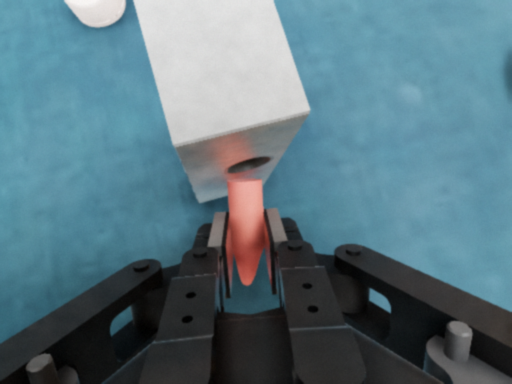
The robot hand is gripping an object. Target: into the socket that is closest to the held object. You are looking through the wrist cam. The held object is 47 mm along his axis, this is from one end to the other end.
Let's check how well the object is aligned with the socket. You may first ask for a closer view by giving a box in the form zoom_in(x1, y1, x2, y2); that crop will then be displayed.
zoom_in(180, 130, 360, 310)
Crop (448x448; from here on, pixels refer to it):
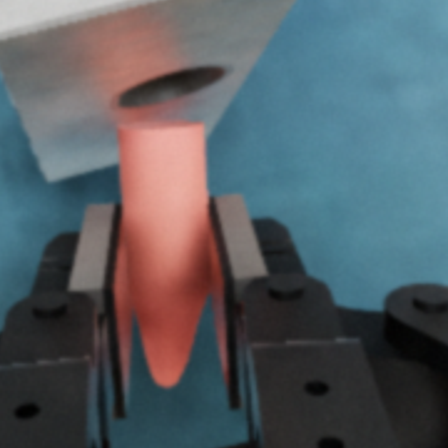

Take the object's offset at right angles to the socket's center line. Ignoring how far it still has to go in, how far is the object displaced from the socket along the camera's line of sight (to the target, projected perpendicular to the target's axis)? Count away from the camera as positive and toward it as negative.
+12.7 mm

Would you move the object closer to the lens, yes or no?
Yes

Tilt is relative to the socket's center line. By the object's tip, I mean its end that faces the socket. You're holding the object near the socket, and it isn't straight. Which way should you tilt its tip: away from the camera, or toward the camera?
away

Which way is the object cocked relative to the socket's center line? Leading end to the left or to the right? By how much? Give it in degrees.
13.9° right

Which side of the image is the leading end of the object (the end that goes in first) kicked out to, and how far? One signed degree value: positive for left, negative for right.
-13.9°

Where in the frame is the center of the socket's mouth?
(170, 87)

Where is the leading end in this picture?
(159, 124)

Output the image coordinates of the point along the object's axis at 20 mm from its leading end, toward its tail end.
(165, 235)

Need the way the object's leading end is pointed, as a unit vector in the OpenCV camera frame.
[-0.05, -0.99, -0.12]

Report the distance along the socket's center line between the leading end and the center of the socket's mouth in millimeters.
3.1 mm

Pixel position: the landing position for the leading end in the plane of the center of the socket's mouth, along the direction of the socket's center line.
(154, 108)
